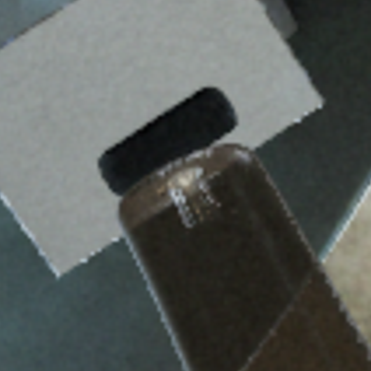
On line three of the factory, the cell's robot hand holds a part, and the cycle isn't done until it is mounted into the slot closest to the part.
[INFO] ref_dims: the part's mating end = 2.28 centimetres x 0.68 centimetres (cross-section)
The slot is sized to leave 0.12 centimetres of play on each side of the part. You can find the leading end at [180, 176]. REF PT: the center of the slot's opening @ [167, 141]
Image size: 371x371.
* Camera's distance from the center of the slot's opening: 30.0 cm
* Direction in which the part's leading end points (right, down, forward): [-0.25, -0.28, 0.93]
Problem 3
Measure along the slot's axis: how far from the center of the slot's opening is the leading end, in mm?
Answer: Hard to tell from nearly end-on: roughly 18 to 49 mm. A side view would help.
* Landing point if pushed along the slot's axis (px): [156, 132]
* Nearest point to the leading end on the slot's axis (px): [192, 186]
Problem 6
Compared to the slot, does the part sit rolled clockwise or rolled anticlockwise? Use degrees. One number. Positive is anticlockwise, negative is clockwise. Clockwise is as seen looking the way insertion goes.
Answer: -7
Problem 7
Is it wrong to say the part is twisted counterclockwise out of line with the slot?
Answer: Yes
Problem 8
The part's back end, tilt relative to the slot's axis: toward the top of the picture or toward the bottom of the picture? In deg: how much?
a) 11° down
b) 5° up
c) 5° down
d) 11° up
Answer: c
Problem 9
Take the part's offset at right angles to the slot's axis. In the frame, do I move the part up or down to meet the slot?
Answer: down
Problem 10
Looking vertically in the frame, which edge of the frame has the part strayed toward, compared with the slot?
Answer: The top edge
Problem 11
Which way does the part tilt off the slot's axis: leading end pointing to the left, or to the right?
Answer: Left
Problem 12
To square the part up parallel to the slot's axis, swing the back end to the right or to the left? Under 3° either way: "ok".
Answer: ok
